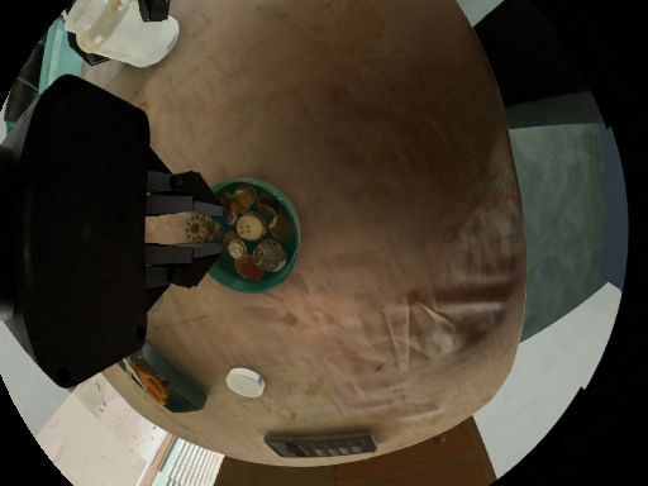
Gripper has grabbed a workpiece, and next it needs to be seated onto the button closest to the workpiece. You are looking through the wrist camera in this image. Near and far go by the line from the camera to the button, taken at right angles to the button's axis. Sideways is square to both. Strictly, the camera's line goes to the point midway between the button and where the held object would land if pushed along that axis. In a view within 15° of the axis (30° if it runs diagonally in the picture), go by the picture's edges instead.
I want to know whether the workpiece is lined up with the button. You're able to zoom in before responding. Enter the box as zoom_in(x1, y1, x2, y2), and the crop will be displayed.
zoom_in(150, 150, 280, 280)
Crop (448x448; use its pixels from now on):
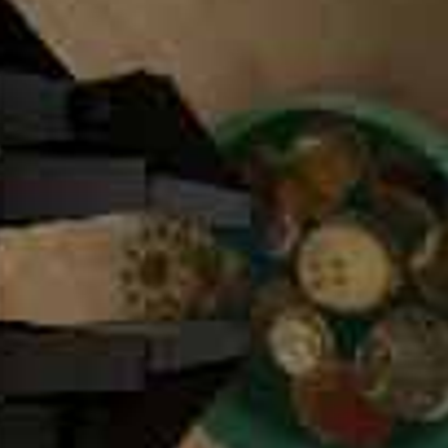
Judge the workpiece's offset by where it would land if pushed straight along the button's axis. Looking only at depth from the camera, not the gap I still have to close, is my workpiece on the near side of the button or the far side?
It's on the near side.
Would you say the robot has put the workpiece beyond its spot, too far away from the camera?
No
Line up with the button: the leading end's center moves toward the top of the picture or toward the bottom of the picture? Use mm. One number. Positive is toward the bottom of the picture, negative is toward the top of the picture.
4.4
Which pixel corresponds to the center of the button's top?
(216, 277)
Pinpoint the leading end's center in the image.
(184, 273)
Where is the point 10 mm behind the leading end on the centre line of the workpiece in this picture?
(159, 273)
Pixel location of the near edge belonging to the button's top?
(245, 261)
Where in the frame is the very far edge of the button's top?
(189, 293)
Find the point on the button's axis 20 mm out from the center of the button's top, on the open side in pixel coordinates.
(172, 304)
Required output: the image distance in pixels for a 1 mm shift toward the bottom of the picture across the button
4.4
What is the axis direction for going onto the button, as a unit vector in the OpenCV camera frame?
[0.05, -0.32, 0.95]
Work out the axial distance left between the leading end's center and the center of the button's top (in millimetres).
14.1 mm
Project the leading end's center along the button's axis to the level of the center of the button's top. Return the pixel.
(215, 256)
